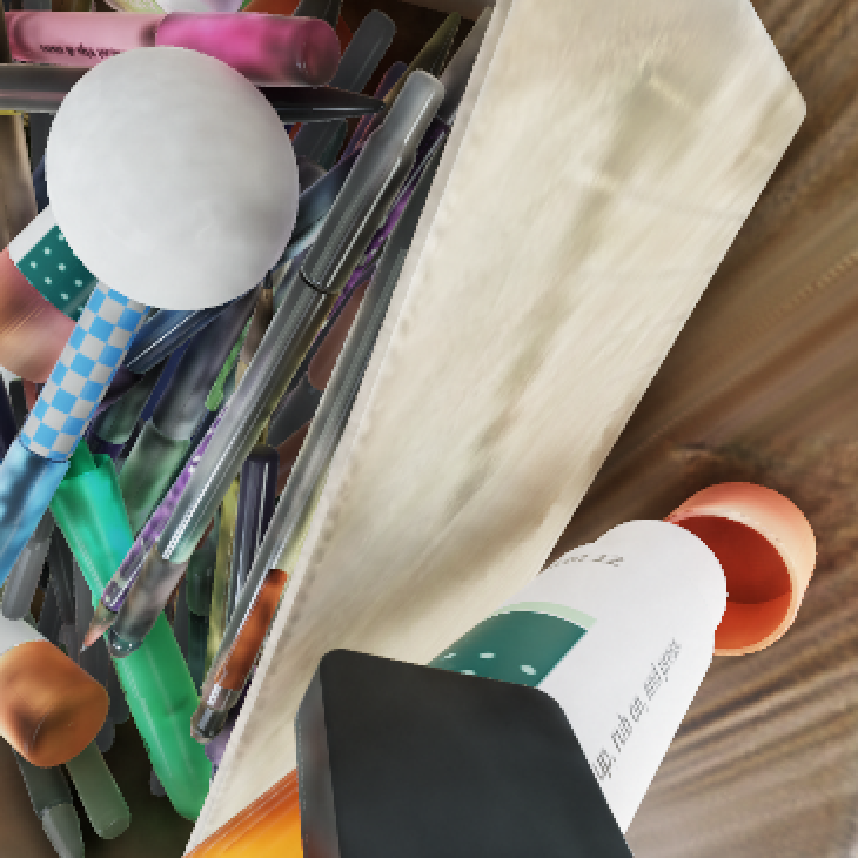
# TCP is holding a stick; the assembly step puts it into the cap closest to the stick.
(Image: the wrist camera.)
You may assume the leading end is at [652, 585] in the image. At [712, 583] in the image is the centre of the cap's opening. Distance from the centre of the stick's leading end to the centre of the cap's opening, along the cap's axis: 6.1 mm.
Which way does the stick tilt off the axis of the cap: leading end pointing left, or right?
left

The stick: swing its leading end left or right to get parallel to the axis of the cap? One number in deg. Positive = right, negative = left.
+1.6

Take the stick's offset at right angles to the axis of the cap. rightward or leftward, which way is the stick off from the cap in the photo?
leftward

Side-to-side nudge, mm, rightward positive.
8 mm
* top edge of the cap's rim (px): [720, 515]
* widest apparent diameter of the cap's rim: 156 px
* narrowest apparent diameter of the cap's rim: 128 px
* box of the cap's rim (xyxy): [641, 515, 791, 648]
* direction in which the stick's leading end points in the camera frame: [0.57, -0.20, 0.80]
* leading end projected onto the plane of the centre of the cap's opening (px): [662, 575]
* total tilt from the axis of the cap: 1.6 degrees
